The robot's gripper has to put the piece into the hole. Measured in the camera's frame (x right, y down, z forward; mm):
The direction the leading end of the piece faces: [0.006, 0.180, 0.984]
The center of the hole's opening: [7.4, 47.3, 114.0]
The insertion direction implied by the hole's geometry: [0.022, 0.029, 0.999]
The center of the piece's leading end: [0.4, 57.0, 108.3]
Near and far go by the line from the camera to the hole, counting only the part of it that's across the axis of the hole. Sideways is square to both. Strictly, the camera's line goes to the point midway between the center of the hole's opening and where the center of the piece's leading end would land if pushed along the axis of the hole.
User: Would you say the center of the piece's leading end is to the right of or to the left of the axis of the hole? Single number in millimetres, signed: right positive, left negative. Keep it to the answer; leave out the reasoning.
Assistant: -7
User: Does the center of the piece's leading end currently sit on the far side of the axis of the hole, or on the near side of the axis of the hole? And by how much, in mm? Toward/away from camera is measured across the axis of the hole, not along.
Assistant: far side, 10 mm
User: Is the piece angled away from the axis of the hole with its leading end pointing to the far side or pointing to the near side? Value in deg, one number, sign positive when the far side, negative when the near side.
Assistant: +9
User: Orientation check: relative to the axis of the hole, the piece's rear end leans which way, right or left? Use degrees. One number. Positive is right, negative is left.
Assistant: +1
